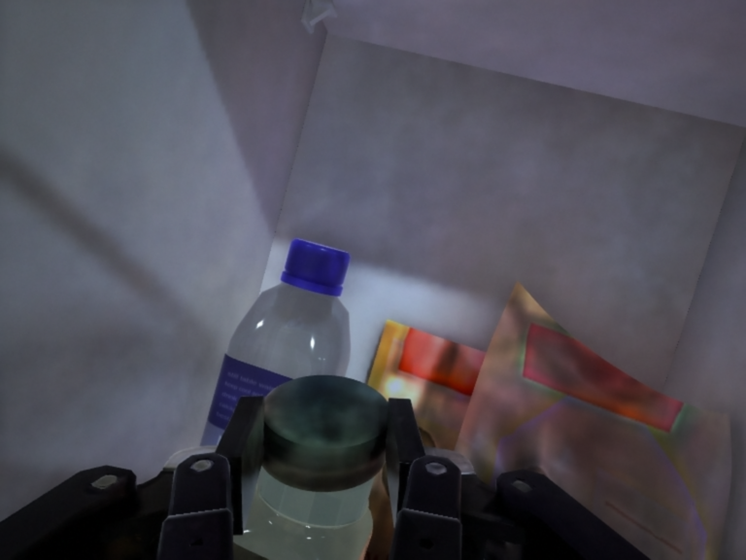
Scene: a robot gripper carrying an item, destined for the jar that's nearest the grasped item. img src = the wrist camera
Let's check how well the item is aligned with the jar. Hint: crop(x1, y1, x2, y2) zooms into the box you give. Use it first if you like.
crop(220, 360, 420, 560)
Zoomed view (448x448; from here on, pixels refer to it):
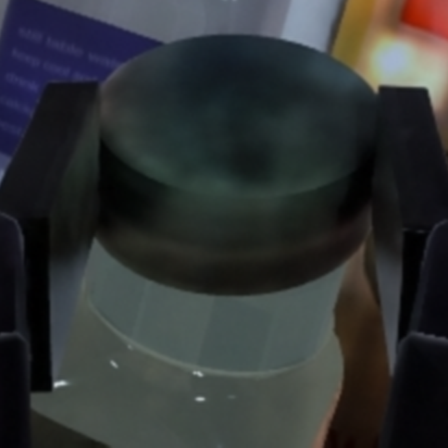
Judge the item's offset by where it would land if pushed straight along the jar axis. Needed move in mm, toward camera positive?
-2.3 mm
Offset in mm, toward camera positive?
2.3 mm
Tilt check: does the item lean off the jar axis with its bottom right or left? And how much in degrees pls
9.0° right
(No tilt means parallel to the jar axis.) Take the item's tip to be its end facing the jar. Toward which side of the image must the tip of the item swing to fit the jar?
Left
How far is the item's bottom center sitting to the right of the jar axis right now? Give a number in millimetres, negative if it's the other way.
-0.5
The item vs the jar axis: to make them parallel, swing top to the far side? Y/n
Yes
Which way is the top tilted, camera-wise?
Toward the camera.
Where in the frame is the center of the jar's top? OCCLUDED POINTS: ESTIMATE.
(227, 225)
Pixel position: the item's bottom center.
(232, 193)
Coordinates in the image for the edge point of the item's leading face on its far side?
(249, 114)
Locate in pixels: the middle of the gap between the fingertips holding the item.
(237, 148)
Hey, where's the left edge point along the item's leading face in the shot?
(88, 174)
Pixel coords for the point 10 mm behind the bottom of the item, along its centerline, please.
(237, 137)
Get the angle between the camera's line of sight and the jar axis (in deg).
65.1
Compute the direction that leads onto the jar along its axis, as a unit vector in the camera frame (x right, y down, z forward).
[-0.27, 0.96, 0.07]
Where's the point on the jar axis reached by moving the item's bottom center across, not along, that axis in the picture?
(237, 188)
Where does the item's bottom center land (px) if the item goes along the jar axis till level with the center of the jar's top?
(222, 231)
